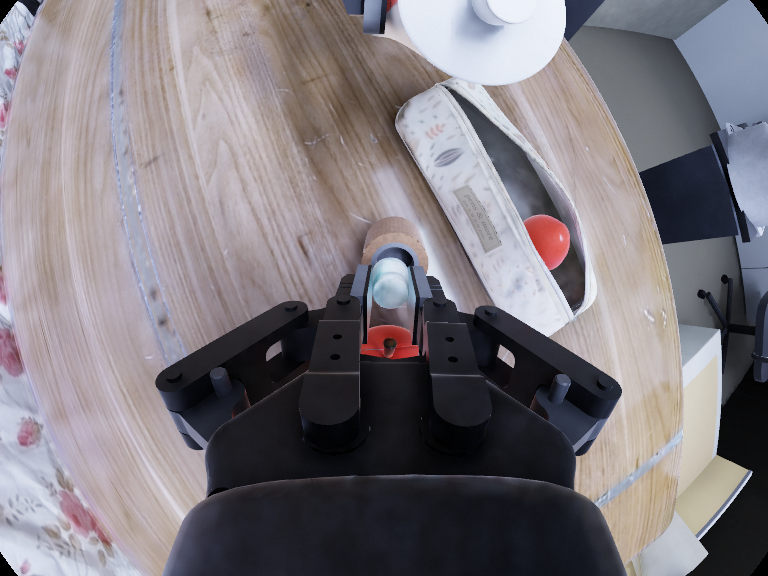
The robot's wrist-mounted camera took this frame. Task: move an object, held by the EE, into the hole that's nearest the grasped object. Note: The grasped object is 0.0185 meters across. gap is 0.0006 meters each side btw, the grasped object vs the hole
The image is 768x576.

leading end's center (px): (390, 274)
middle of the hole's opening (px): (394, 265)
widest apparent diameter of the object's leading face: 37 px
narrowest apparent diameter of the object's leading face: 33 px
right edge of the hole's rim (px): (414, 265)
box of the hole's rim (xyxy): [375, 247, 414, 282]
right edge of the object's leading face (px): (408, 274)
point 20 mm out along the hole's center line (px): (395, 283)
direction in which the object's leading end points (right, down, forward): [0.01, -0.46, 0.89]
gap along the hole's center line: 0.45 cm
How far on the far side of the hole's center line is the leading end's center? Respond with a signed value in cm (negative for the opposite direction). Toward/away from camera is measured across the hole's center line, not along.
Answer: 0.31
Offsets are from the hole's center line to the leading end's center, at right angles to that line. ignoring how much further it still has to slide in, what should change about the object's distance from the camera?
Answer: make it closer
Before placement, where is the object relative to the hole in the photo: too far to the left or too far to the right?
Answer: It's too far to the left.
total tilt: 0 degrees
